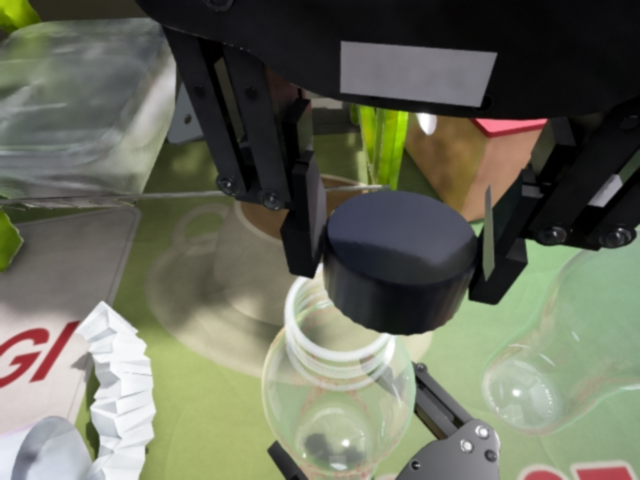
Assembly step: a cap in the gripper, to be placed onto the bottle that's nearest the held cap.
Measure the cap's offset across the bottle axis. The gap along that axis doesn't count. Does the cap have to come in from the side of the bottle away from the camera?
Yes
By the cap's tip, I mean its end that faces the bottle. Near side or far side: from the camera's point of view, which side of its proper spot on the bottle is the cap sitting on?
Far side
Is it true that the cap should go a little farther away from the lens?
No
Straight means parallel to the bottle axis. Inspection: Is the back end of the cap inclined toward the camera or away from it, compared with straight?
The back end is inclined 10° away from the camera.
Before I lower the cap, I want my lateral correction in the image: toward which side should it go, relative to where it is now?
The left.
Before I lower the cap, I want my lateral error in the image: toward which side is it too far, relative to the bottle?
The right.
